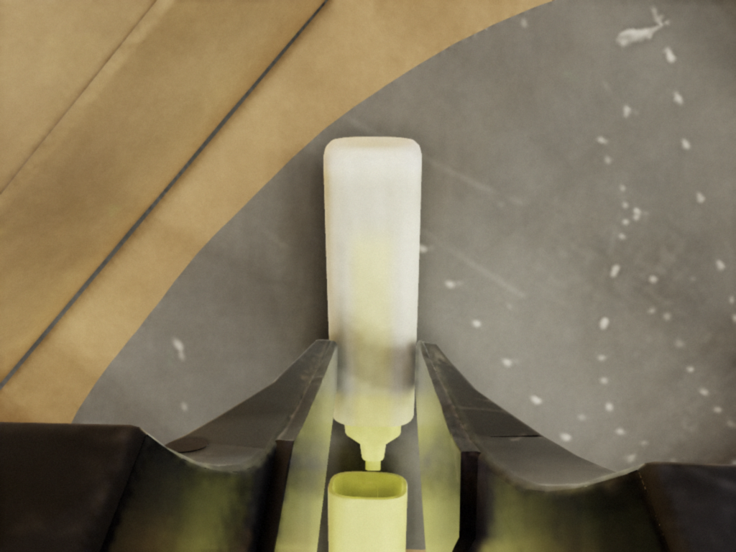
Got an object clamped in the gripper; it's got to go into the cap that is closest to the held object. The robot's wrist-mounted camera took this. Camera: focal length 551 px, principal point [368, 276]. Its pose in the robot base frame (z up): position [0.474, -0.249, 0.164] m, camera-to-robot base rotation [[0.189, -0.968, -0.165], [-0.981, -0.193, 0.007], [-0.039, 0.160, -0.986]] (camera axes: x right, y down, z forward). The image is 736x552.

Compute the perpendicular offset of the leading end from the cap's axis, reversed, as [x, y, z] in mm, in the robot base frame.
[-0.2, 1.4, 4.3]
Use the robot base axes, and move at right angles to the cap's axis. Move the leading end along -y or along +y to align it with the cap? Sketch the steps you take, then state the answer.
Move right ≈ -1.5 mm, along [0.18, -0.98, -0.03]
Move farther from the camera ≈ -4.2 mm, along [-0.01, 0.03, -1.00]
y: -1.5 × -0.98 + -4.2 × 0.03 = 1.3 mm
Answer: +y
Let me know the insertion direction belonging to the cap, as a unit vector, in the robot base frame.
[-0.98, -0.18, 0.00]
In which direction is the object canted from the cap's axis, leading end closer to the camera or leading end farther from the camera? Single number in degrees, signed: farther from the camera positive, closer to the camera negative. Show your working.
If it were straight, the object would be seen about 61° from end-on
It's seen about 46° from end-on
Its rear end leans 61 - 46 = 15° closer to the camera, so its leading end points farther from the camera
Answer: 15
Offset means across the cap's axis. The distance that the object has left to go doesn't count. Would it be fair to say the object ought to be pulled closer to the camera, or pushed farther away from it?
pulled
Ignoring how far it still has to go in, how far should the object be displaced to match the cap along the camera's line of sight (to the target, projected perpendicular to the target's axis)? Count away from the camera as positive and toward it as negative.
-4.2 mm
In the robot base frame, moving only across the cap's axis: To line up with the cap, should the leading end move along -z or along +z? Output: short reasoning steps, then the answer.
Move right ≈ -1.5 mm, along [0.18, -0.98, -0.03]
Move farther from the camera ≈ -4.2 mm, along [-0.01, 0.03, -1.00]
z: -1.5 × -0.03 + -4.2 × -1.0 = 4.2 mm
Answer: +z
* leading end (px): [373, 469]
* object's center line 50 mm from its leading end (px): [372, 328]
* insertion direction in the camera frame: [-0.01, 0.99, 0.16]
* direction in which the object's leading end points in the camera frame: [0.00, 0.91, 0.42]
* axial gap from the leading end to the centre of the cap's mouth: 2.7 mm
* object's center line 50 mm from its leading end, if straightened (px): [374, 310]
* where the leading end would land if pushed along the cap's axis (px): [372, 477]
